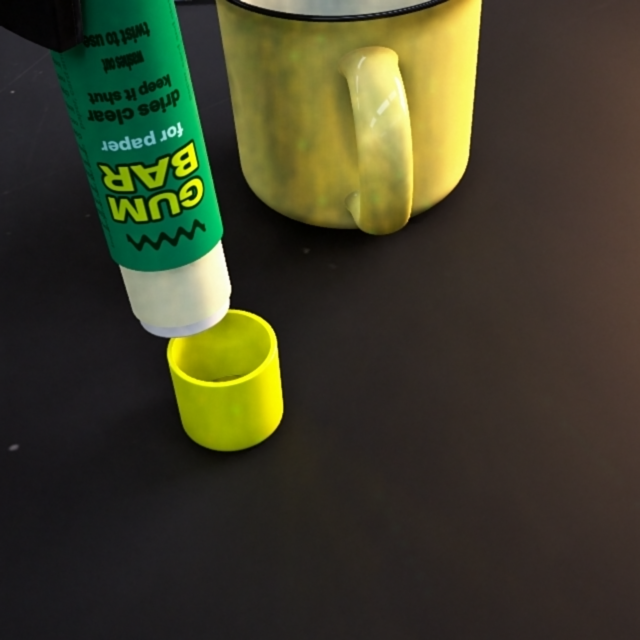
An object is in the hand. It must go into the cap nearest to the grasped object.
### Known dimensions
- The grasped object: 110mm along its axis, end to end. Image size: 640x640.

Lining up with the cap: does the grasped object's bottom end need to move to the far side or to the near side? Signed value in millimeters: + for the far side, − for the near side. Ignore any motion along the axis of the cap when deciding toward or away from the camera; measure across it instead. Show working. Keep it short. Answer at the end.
Bottom at (185,311), cap at (221,346)
Gap along the axis ≈ 11.8 mm
Pushed straight in, it lands at (190,342)
Its miss has a component of 9.5 px to the far side
Scale that way ≈ 2.46 px/mm
Offset = 9.5 / 2.46 = 3.9 mm
Answer: -3.9
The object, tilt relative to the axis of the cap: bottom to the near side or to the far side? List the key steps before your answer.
If it were straight, the object would be seen about 48° from end-on
It's seen about 55° from end-on
Its rear end leans 55 - 48 = 7° to the far side, so its bottom points to the near side
Answer: Near side
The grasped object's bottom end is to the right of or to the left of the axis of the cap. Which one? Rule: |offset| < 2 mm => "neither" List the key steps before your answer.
Bottom at (185,311), cap at (221,346)
Gap along the axis ≈ 11.8 mm
Pushed straight in, it lands at (190,342)
Its miss has a component of 29.6 px left
Scale that way ≈ 3.6 px/mm
Offset = 29.6 / 3.6 = 8.2 mm
Answer: Left
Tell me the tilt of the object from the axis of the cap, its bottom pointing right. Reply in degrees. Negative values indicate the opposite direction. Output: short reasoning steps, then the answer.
Bottom at (185,311)
50 mm back along its center line: (143,148)
If it were straight, that would be at (156,157)
The difference has a component of 11.5 px left
At about 4.17 px/mm, that's 11.5 / 4.17 = 2.8 mm
Its rear end leans asin(2.8 / 50) = 3° that way, so its bottom points right
Answer: 3
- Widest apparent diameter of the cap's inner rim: 99 px
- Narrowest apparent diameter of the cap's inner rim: 68 px
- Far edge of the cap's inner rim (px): (215,313)
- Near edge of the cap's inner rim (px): (228,381)
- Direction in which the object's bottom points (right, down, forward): [0.13, 0.79, 0.60]
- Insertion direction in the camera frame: [0.05, 0.73, 0.68]
